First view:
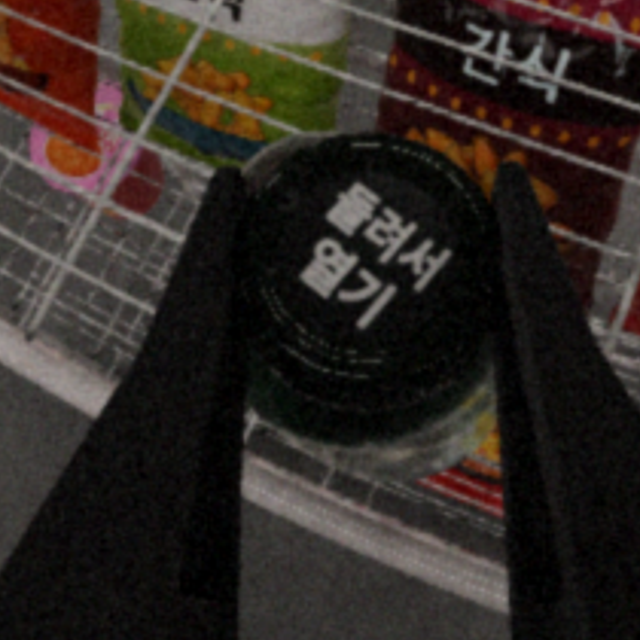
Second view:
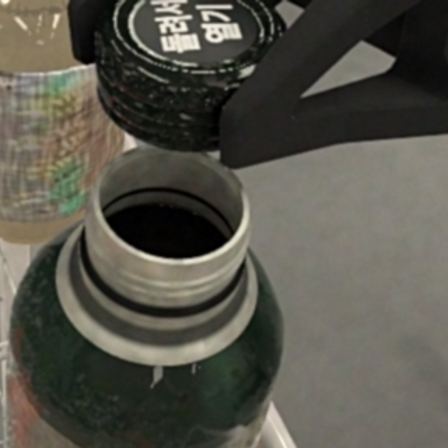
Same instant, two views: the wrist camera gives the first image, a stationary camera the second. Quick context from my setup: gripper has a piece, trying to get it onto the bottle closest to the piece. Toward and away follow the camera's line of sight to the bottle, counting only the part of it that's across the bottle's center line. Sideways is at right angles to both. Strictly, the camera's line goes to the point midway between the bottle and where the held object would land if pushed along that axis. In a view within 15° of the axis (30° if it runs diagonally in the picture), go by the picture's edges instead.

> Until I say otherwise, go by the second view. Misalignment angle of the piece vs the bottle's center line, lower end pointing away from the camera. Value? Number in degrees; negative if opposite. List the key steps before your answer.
Lower end at [191, 92]
10 mm back along its center line: [193, 51]
If it were straight, that would be at [198, 54]
The difference has a component of 2.7 px farther from the camera
At about 3.43 px/mm, that's 2.7 / 3.43 = 0.8 mm
Its top leans asin(0.8 / 10) = 5° that way, so its lower end points closer to the camera
=> -5

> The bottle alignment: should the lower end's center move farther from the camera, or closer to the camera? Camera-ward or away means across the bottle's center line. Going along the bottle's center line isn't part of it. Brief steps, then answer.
The second view: lower end at [191, 92], bottle at [172, 200]
The first view: lower end at [368, 286], bottle at [313, 216]
Let g be the gap along the axis, d the offset away from the second view's camera, and s the offset to the right in the second view
s ≈ -0.4 mm
In the second view it looks 22.2 mm out along the axis: 0.66 g + 0.75 d = 22.2
In the first view it looks -12.8 mm out along the axis: 0.38 g - 0.92 d - 0.08 s = -12.8
Solving: g = 12.1 mm, d = 18.9 mm
=> Closer

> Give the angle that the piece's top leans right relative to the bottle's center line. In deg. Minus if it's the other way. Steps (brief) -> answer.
Lower end at [191, 92]
10 mm back along its center line: [193, 51]
If it were straight, that would be at [198, 54]
The difference has a component of 5.2 px left
At about 5.16 px/mm, that's 5.2 / 5.16 = 1.0 mm
Its top leans asin(1.0 / 10) = 6° that way, so its lower end points right
=> -6

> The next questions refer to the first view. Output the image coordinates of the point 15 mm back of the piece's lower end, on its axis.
[367, 257]

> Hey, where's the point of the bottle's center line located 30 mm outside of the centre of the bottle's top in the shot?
[273, 144]

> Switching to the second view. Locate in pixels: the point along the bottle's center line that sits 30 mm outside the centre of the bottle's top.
[193, 91]

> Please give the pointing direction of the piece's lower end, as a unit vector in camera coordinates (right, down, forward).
[-0.09, 0.66, 0.74]

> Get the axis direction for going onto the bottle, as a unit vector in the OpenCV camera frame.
[-0.19, 0.58, 0.79]

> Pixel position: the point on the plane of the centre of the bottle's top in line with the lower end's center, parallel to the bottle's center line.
[183, 134]

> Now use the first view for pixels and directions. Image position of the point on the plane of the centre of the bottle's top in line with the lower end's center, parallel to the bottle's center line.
[378, 306]
